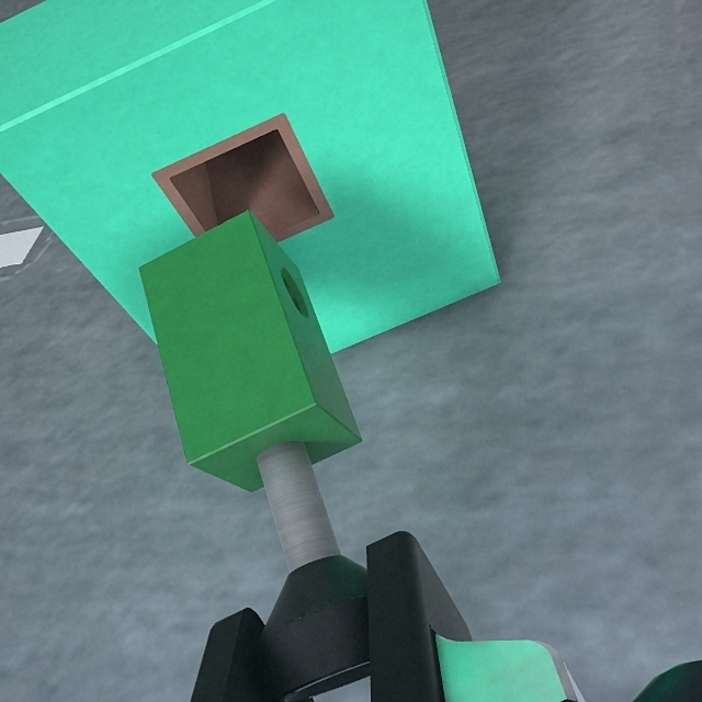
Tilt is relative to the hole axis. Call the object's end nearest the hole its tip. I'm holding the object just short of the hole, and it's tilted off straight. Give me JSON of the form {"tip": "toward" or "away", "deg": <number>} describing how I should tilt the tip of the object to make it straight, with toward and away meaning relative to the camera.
{"tip": "away", "deg": 12}
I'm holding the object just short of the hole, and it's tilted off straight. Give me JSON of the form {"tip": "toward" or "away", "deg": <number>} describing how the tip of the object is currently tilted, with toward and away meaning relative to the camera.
{"tip": "toward", "deg": 12}
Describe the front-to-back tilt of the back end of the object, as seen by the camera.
Leaning away from the camera
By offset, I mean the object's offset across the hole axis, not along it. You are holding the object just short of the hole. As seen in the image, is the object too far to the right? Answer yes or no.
No
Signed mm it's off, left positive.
7.6 mm
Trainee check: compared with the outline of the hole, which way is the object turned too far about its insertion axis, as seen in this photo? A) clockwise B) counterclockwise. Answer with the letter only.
B
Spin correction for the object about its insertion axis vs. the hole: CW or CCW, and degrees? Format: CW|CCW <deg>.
CW 4
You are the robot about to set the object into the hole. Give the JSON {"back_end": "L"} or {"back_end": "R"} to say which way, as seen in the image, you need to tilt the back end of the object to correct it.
{"back_end": "L"}
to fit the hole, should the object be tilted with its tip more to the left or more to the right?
right
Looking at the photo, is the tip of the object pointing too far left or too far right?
It's pointing too far left.
